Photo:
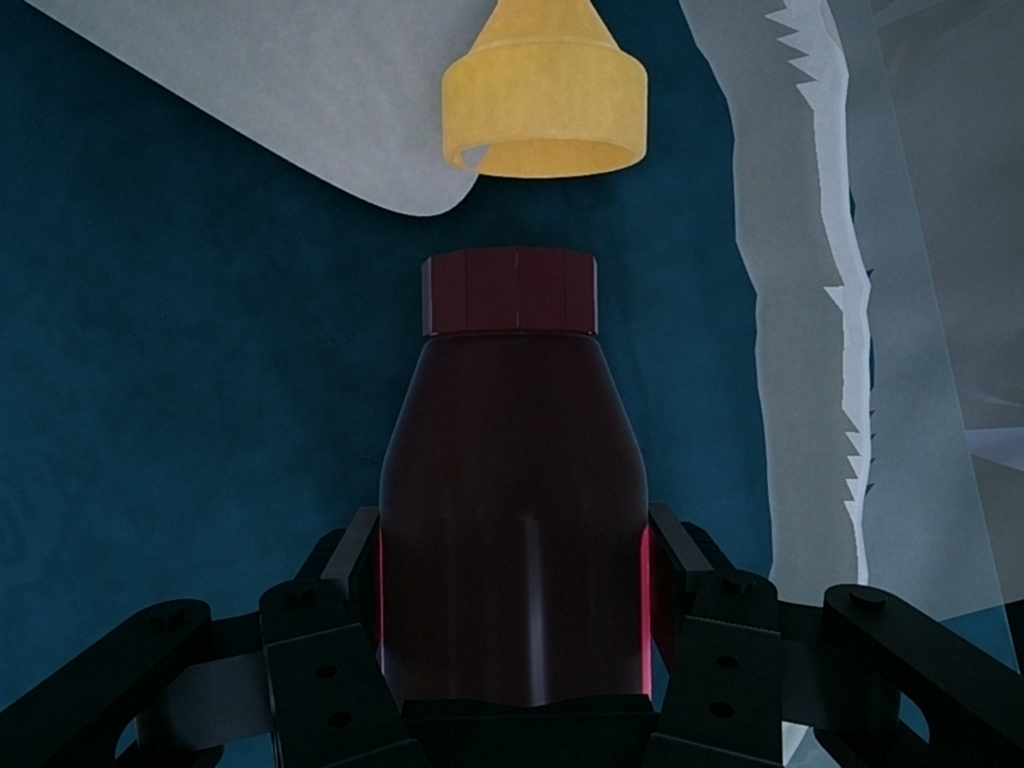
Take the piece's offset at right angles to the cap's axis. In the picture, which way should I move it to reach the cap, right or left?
right
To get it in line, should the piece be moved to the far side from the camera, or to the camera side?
To the far side from the camera, 4.4 mm.
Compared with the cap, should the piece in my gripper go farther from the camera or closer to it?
It should go farther from the camera.
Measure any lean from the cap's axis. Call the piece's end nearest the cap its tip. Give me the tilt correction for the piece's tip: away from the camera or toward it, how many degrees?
Toward the camera, 7°
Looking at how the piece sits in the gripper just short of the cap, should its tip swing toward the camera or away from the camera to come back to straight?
Its tip should swing 7° toward the camera.
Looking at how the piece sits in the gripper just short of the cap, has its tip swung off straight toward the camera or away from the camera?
Its tip has swung 7° away from the camera.
